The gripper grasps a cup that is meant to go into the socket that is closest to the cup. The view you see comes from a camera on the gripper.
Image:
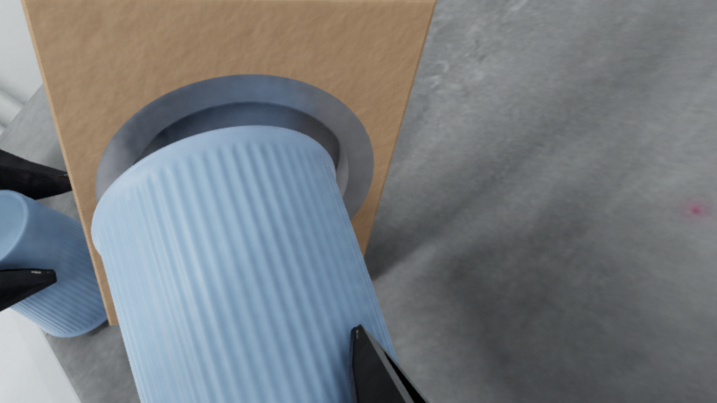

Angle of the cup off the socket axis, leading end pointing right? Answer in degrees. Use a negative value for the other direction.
-8

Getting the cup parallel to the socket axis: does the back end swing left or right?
left

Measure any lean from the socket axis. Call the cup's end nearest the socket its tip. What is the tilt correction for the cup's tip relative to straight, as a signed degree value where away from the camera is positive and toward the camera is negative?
+10°

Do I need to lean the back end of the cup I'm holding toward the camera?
Yes.

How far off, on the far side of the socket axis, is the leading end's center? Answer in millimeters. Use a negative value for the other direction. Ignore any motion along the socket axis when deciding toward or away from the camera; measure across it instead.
-13.0

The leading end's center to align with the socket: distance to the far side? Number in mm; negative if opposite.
13.0

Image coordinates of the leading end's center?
(222,210)

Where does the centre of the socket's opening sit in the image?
(242,192)

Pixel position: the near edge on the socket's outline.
(231,102)

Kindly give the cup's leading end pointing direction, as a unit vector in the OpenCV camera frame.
[-0.35, -0.73, 0.58]

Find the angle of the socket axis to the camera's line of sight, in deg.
45 deg

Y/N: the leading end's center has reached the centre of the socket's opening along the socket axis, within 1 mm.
no

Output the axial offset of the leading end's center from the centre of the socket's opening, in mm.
19.9 mm

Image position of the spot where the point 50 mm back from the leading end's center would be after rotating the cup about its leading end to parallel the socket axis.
(238,343)

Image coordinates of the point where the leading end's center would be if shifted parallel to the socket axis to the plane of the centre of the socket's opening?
(217,171)
